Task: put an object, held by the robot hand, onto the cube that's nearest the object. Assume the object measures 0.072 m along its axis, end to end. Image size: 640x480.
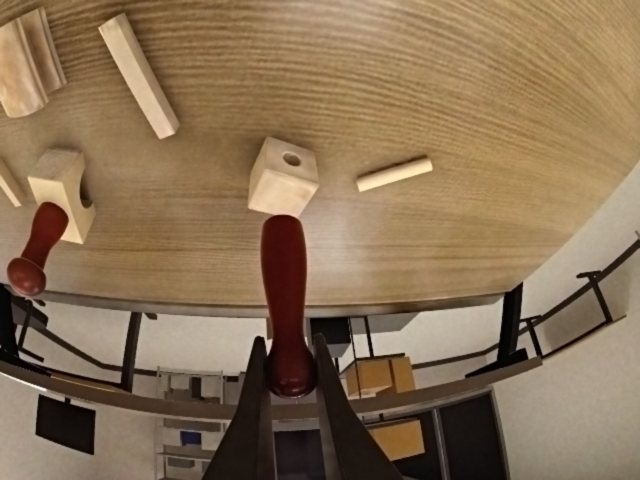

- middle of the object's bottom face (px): [282, 227]
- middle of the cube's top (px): [282, 197]
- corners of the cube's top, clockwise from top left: [264, 169], [320, 186], [296, 221], [246, 209]
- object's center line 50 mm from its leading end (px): [287, 338]
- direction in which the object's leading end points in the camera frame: [-0.10, -0.79, 0.60]
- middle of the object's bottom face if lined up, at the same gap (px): [282, 237]
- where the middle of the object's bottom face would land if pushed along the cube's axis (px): [282, 187]

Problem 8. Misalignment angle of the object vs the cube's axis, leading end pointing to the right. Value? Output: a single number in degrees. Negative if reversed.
-1

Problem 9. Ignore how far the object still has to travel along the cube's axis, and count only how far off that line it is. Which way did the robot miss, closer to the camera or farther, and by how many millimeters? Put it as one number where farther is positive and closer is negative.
-7.6 mm

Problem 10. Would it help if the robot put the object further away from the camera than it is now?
Yes

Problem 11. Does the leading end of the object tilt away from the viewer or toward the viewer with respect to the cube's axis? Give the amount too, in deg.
away, 1°
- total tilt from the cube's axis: 1°
